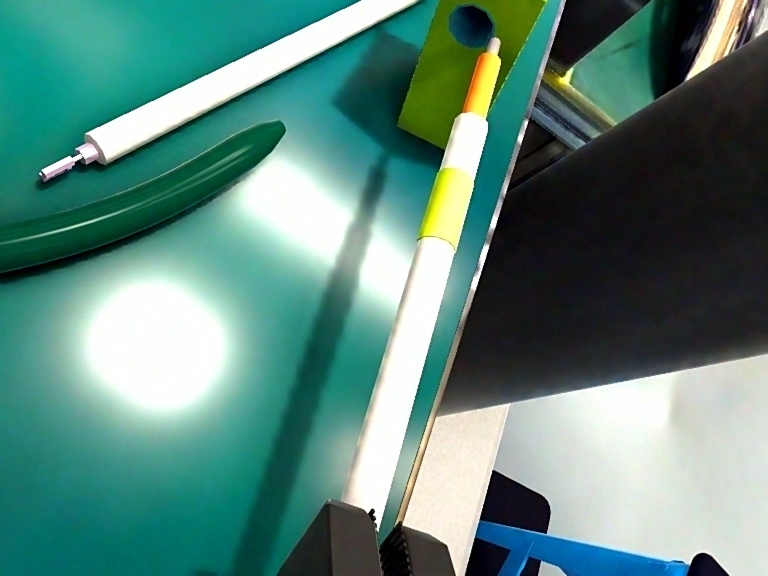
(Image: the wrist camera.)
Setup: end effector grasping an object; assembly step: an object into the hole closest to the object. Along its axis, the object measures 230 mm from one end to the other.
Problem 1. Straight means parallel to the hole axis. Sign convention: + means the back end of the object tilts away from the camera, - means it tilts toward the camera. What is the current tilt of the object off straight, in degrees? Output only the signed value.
+4.6
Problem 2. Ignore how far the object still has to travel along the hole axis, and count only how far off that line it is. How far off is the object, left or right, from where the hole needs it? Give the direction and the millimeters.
6.6 mm right
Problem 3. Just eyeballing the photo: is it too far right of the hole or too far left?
It's too far right.
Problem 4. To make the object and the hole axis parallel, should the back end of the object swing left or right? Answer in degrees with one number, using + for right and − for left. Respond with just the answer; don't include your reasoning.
-8.8
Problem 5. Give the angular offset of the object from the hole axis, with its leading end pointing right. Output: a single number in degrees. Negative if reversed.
-8.8
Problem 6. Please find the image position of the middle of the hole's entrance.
[471, 26]
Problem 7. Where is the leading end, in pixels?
[495, 41]
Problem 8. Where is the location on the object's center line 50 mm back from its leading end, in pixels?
[444, 217]
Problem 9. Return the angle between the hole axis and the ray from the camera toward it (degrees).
38.5°
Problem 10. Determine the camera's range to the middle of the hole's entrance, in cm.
16.8 cm
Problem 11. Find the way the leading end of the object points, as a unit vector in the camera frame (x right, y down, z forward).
[0.28, -0.88, 0.39]
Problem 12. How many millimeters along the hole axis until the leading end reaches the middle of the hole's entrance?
2.7 mm
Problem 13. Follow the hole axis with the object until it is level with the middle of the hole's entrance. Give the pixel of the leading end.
[498, 34]
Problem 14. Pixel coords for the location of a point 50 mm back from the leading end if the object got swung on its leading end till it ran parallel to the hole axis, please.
[416, 191]
